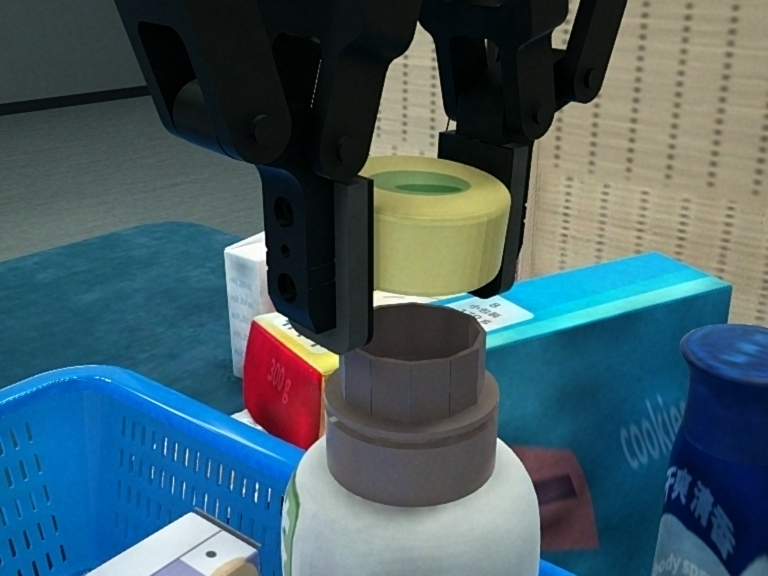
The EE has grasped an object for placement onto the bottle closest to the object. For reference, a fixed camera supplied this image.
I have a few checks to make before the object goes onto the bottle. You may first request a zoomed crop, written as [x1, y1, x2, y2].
[220, 190, 520, 490]
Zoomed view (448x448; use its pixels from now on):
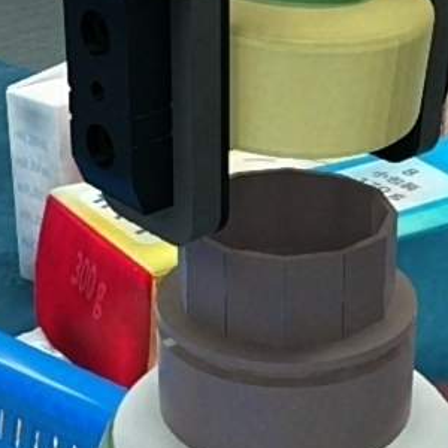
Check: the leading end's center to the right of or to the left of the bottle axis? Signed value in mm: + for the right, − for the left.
-0.3
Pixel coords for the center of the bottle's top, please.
[286, 210]
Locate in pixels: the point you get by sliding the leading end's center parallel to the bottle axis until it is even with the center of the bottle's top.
[284, 208]
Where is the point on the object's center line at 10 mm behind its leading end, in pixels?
[291, 40]
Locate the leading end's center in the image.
[285, 101]
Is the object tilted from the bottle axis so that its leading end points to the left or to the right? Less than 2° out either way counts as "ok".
left
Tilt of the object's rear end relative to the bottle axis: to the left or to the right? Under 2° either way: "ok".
right
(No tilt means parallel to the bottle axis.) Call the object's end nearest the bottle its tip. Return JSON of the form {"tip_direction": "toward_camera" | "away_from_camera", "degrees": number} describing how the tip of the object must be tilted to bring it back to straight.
{"tip_direction": "toward_camera", "degrees": 5}
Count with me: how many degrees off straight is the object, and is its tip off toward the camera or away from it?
5 degrees, away from the camera.
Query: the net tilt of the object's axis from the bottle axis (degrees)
7
